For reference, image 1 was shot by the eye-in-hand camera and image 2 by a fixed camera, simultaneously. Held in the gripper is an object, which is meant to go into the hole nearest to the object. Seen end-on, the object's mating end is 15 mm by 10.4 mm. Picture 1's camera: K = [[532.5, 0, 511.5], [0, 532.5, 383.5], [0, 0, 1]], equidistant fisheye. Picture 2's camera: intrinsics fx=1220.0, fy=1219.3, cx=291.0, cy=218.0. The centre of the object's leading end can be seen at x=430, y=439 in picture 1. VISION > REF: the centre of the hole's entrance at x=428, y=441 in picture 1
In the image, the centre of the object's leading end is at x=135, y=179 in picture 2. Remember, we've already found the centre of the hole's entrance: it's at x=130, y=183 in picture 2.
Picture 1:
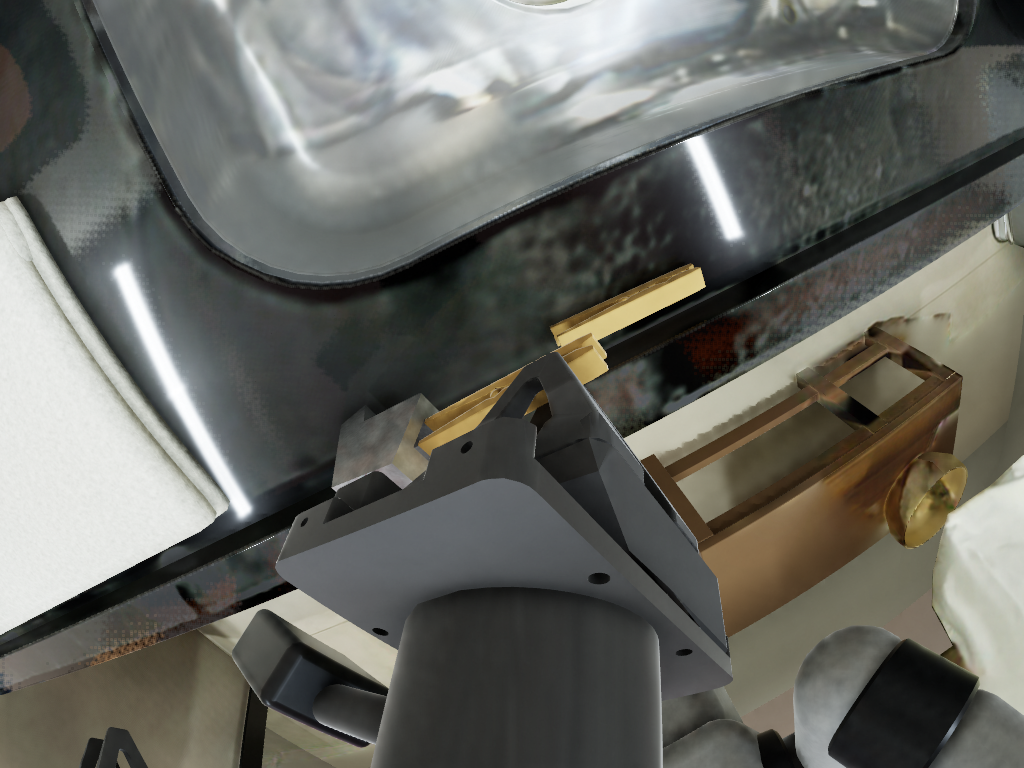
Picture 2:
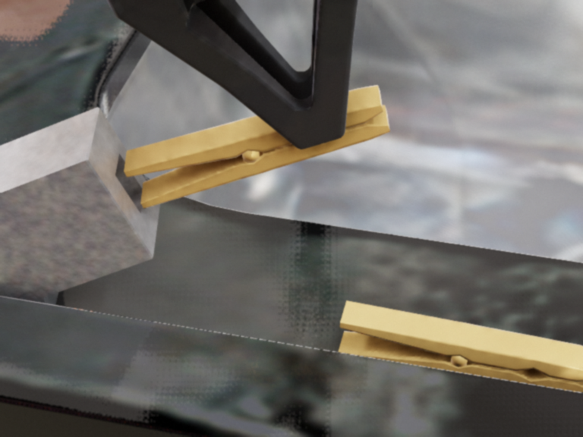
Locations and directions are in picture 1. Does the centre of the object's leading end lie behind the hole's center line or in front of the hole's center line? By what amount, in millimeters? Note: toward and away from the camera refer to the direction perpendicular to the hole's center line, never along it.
in front, 0.6 mm
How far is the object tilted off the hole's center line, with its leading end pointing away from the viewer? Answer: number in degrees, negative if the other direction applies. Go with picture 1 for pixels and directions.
-4
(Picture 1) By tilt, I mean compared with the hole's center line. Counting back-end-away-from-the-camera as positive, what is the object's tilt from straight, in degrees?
4 degrees
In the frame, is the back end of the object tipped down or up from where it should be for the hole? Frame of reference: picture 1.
up
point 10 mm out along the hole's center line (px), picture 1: x=446, y=433
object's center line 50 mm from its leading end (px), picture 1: x=531, y=386
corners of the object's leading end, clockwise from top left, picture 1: x=425, y=419, x=441, y=434, x=435, y=460, x=417, y=445
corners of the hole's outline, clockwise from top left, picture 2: x=119, y=153, x=144, y=191, x=140, y=214, x=115, y=175
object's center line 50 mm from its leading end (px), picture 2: x=291, y=134
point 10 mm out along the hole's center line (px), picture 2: x=159, y=172
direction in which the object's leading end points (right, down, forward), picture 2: [-0.95, 0.26, 0.18]
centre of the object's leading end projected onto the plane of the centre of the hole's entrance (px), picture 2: x=129, y=181
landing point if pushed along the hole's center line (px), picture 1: x=427, y=441
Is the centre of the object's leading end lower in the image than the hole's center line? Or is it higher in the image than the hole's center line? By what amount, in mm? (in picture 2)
higher, 0.6 mm
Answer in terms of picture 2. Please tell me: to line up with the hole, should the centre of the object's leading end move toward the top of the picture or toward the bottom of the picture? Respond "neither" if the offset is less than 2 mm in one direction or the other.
neither
